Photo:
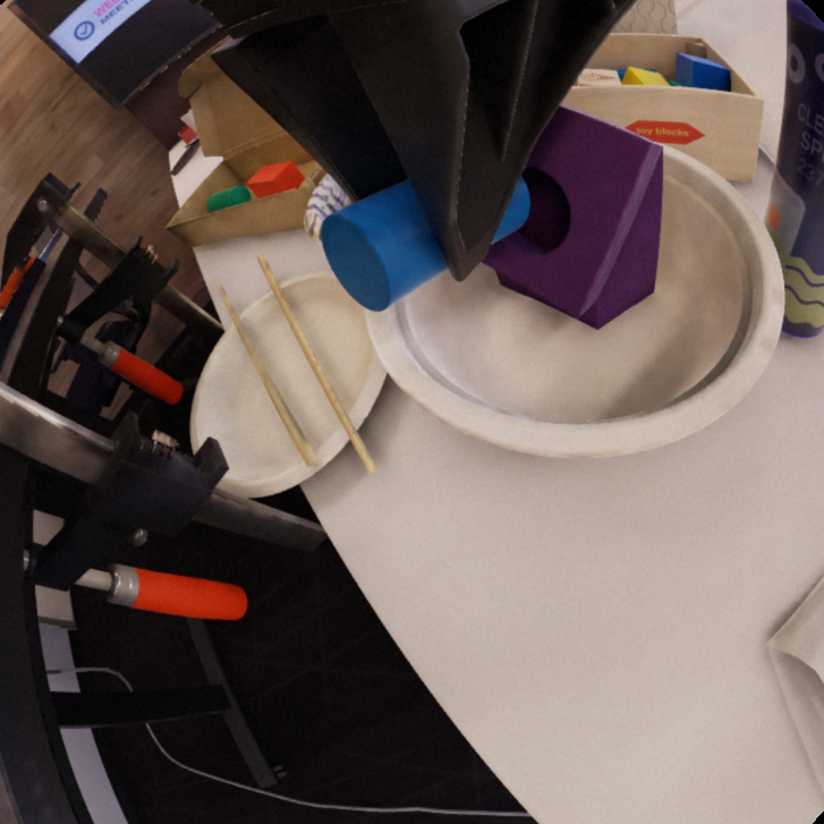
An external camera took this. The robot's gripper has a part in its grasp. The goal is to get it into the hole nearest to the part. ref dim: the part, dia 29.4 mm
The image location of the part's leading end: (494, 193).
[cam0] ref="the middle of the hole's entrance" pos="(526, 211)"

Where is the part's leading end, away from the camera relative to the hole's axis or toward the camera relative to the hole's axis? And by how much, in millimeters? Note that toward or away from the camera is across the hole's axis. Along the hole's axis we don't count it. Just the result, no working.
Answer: away, 7 mm
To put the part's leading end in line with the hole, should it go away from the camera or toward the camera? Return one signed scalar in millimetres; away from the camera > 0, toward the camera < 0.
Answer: -7
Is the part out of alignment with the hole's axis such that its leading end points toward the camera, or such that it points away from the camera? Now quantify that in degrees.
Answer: toward, 10.4°
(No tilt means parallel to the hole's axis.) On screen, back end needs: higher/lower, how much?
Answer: Higher, 7.2°
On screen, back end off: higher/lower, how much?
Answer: Lower, 7.2°
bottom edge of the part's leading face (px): (510, 232)
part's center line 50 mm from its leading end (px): (379, 250)
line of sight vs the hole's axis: 29.0°
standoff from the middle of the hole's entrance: 5 mm
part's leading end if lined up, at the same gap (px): (519, 213)
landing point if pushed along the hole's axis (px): (502, 191)
